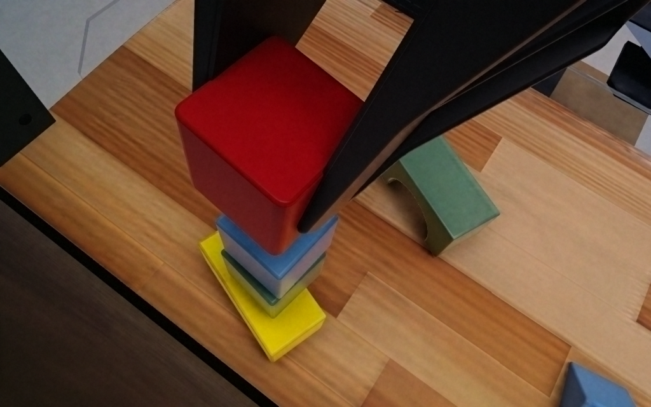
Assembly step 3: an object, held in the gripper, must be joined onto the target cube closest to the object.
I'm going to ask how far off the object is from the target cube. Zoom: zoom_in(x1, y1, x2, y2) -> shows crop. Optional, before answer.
zoom_in(90, 0, 420, 330)
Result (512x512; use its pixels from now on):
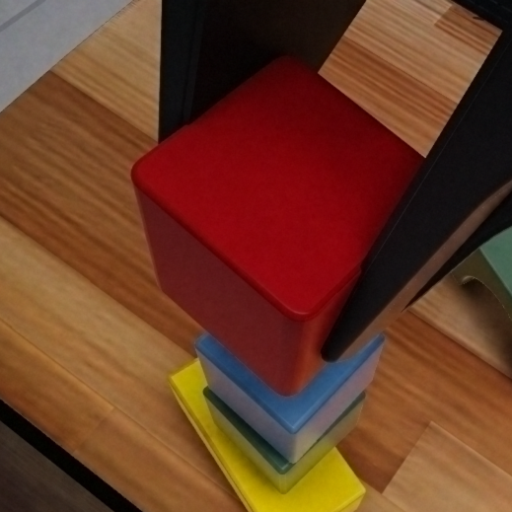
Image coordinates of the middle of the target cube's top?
(290, 339)
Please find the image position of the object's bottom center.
(282, 281)
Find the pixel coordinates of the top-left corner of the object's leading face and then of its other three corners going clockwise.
(148, 281), (278, 174), (407, 281), (287, 405)
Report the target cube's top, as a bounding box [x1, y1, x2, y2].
[191, 253, 387, 435]
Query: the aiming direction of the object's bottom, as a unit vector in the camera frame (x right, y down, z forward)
[-0.16, 0.41, 0.90]
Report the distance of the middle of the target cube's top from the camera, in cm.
14.9 cm
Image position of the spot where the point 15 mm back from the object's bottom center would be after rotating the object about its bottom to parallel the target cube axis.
(281, 233)
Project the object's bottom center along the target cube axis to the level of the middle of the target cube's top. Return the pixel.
(285, 359)
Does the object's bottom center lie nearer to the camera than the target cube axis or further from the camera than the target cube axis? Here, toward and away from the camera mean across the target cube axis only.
Nearer
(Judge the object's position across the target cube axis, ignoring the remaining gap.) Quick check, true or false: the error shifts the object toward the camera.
True
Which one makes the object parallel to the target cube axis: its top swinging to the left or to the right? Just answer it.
Left
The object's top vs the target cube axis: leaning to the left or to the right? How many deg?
4° right
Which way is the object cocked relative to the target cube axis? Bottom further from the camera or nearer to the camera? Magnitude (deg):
0°
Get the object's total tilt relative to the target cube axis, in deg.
4
